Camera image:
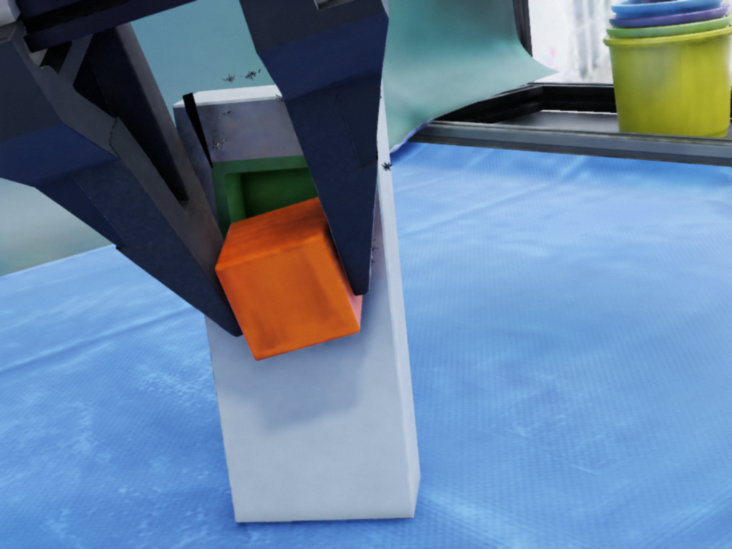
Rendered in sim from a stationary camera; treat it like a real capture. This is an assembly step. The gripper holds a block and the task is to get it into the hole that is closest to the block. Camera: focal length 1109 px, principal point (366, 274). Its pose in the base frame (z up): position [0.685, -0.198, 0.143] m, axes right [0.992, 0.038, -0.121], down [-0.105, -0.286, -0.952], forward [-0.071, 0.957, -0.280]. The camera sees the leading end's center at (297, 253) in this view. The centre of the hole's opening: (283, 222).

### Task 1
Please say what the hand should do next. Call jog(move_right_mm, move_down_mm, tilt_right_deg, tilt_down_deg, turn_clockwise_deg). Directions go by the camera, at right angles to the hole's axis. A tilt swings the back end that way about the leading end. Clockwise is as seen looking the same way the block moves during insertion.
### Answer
jog(-4.1, -6.5, -5, -9, 12)
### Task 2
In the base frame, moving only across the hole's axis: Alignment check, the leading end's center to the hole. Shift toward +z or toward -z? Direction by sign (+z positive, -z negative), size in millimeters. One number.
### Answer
+6.9
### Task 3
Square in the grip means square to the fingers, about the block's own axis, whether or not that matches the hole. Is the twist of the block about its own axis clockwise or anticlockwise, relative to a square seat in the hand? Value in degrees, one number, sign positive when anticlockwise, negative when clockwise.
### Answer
+1
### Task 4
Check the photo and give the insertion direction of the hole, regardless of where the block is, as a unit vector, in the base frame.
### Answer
[0.09, 1.00, 0.00]
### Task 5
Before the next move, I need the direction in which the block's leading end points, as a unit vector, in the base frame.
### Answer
[0.01, 0.99, 0.16]
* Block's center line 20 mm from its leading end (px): (289, 291)
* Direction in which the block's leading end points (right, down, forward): [0.03, -0.44, 0.90]
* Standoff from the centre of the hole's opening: 4.3 mm
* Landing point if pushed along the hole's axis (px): (300, 248)
